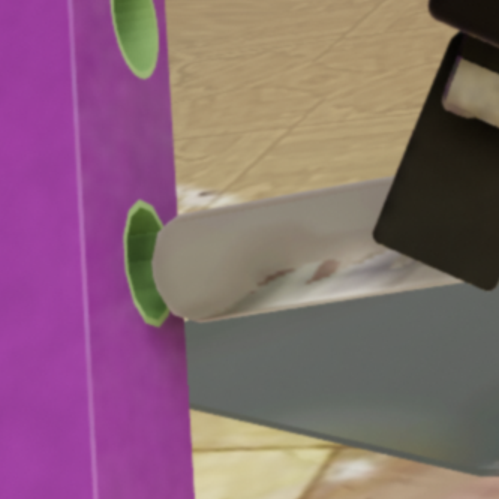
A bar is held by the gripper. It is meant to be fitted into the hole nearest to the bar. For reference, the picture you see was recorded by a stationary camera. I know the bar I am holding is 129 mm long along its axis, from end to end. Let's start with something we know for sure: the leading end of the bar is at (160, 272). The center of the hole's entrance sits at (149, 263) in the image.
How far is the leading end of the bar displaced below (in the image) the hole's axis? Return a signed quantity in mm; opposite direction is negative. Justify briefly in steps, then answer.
Leading end at (160, 272), hole at (149, 263)
Gap along the axis ≈ 3.2 mm
Pushed straight in, it lands at (144, 274)
Its miss has a component of 10.5 px toward the bottom of the picture
Scale that way ≈ 5.49 px/mm
Offset = 10.5 / 5.49 = 1.9 mm
So: 1.9
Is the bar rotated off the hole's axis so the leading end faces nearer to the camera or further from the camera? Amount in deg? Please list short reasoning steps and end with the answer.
If it were straight, the bar would be seen about 69° from end-on
It's seen about 65° from end-on
Its tail end leans 69 - 65 = 4° nearer to the camera, so its leading end points further from the camera
So: Further, 4°
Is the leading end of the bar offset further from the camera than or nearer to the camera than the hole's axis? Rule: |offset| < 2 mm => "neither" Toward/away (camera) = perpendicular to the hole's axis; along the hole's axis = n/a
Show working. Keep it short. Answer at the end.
Leading end at (160, 272), hole at (149, 263)
Gap along the axis ≈ 3.2 mm
Pushed straight in, it lands at (144, 274)
Its miss has a component of 6.5 px nearer to the camera
Scale that way ≈ 2.04 px/mm
Offset = 6.5 / 2.04 = 3.2 mm
So: Nearer
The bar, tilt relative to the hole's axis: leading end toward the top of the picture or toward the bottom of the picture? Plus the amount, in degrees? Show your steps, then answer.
Leading end at (160, 272)
30 mm back along its center line: (313, 248)
If it were straight, that would be at (317, 251)
The difference has a component of 3.3 px toward the top of the picture
At about 5.7 px/mm, that's 3.3 / 5.7 = 0.6 mm
Its tail end leans asin(0.6 / 30) = 1° that way, so its leading end points toward the bottom of the picture
So: Down, 1°
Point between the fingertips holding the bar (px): (457, 239)
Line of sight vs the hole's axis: 68°
